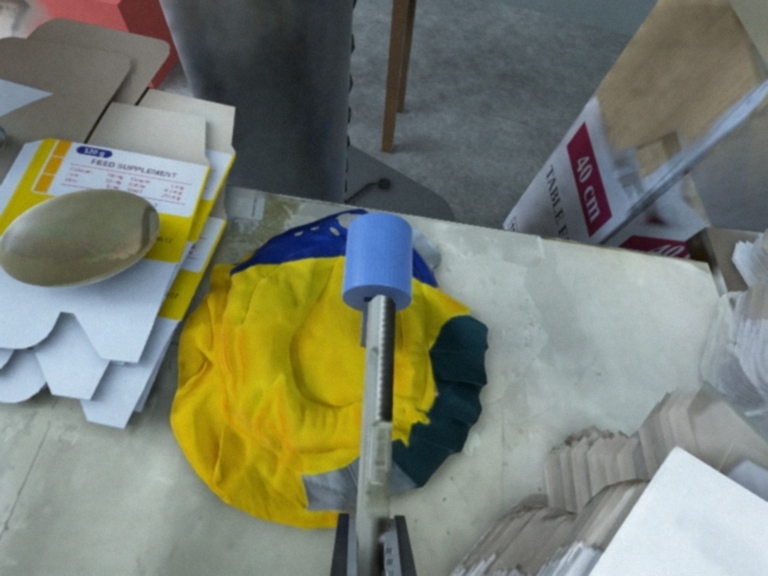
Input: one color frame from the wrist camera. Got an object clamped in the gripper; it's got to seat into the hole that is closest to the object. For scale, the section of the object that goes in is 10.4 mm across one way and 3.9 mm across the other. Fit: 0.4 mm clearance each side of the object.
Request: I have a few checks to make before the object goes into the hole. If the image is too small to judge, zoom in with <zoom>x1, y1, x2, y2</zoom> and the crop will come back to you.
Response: <zoom>310, 240, 430, 360</zoom>
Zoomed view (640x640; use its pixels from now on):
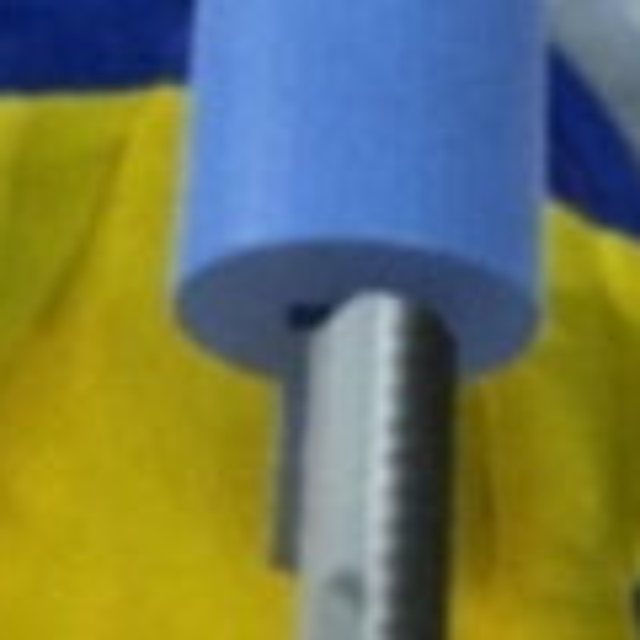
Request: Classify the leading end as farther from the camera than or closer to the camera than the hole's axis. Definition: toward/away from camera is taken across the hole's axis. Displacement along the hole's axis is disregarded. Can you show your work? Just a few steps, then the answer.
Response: Leading end at (386,306), hole at (356,321)
Gap along the axis ≈ 2.2 mm
Pushed straight in, it lands at (387,280)
Its miss has a component of 42.5 px closer to the camera
Scale that way ≈ 5.4 px/mm
Offset = 42.5 / 5.4 = 7.9 mm
So: closer
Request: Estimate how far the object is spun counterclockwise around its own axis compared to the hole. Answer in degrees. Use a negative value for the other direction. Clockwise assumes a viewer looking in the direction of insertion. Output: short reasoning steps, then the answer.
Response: Across its leading end, its midline runs from (336,297) to (435,315)
Matched to the hole, that would run from (333,302) to (439,310)
So it's rolled about 15° clockwise
So: -15
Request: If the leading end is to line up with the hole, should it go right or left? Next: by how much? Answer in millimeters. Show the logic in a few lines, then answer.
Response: Leading end at (386,306), hole at (356,321)
Gap along the axis ≈ 2.2 mm
Pushed straight in, it lands at (387,280)
Its miss has a component of 29.4 px right
Scale that way ≈ 12.75 px/mm
Offset = 29.4 / 12.75 = 2.3 mm
So: 2.3 mm left
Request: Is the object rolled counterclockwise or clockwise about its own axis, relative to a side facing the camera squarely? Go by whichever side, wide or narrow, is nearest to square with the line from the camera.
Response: clockwise
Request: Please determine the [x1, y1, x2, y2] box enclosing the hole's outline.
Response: [284, 303, 429, 338]
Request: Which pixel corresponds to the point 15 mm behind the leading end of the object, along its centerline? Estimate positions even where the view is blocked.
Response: (378,495)
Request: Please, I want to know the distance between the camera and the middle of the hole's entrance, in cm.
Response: 17.5 cm
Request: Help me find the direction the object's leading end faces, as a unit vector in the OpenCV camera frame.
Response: [0.04, -0.92, 0.40]
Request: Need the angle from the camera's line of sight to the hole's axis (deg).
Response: 65
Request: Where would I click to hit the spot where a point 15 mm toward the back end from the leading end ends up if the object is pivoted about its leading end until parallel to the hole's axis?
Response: (378,491)
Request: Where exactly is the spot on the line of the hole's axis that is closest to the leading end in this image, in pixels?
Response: (355,346)
